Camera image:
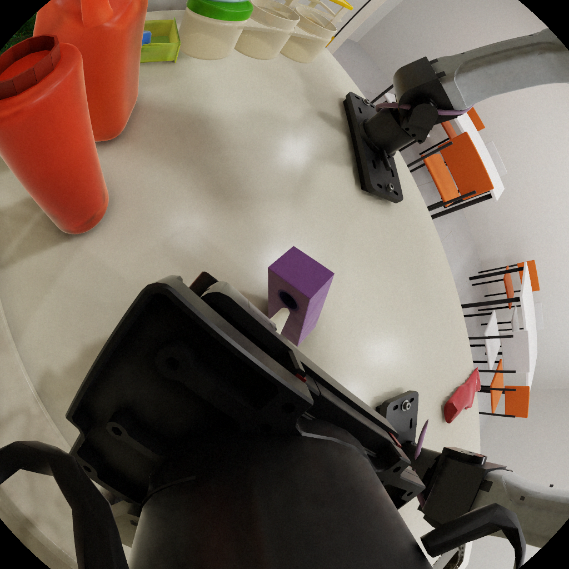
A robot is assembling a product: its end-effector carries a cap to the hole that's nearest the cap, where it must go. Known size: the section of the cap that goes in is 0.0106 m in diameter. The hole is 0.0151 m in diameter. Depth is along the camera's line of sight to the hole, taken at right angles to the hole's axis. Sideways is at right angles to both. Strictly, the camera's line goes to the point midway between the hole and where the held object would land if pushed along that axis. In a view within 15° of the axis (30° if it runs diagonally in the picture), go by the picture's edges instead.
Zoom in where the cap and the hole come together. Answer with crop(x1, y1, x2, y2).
crop(230, 250, 330, 350)
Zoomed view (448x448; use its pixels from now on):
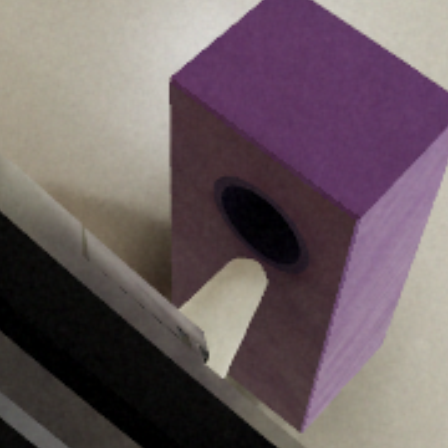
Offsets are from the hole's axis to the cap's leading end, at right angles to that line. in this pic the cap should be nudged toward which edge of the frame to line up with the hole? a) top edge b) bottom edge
a
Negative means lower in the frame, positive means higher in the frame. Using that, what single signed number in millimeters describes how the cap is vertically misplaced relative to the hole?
-4 mm
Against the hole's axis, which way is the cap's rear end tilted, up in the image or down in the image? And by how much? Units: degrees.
7 degrees down
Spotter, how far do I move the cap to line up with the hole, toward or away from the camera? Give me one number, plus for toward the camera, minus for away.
+2 mm
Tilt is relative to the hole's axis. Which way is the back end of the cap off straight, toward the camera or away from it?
Toward the camera, by 17°.
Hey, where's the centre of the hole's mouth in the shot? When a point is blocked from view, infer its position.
[260, 225]
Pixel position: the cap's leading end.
[253, 266]
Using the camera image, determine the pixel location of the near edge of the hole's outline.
[275, 209]
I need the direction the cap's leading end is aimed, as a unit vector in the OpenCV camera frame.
[0.45, -0.56, 0.69]
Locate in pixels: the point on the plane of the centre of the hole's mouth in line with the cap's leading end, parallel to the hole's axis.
[272, 247]
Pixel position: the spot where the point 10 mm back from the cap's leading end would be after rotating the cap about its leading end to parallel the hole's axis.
[208, 311]
